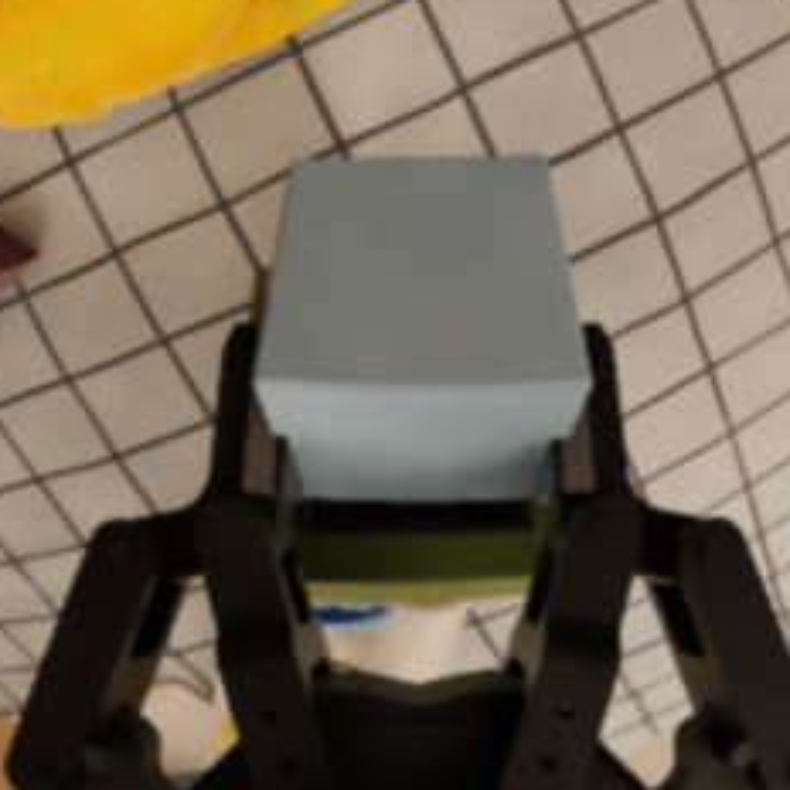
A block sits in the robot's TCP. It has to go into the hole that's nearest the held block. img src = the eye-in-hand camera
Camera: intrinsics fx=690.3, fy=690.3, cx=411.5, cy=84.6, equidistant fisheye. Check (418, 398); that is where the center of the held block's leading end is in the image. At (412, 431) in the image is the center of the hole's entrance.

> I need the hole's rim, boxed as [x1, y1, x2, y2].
[305, 344, 524, 524]

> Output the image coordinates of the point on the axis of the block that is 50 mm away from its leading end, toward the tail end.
(420, 259)

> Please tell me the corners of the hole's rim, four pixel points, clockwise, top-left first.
(314, 344), (501, 346), (524, 521), (305, 524)

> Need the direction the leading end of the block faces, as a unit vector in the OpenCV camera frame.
[0.00, 0.80, 0.60]

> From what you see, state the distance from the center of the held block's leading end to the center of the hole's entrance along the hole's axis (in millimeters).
24.9 mm

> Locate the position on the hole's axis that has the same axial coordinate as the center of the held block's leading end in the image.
(421, 385)

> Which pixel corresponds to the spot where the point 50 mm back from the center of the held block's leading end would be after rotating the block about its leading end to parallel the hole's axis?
(444, 255)

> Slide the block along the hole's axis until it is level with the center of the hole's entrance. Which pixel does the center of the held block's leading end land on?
(409, 443)

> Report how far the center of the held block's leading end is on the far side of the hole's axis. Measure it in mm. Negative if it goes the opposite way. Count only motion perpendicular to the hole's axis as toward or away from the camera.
-3.5

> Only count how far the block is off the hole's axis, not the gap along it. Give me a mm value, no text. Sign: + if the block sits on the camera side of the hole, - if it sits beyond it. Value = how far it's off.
3.5

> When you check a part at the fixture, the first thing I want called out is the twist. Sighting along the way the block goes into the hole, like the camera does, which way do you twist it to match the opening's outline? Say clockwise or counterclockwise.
counterclockwise

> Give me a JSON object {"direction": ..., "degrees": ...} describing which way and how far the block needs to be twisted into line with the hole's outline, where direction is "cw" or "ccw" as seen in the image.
{"direction": "ccw", "degrees": 2}

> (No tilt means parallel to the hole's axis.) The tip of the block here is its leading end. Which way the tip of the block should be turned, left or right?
It should be turned to the left.
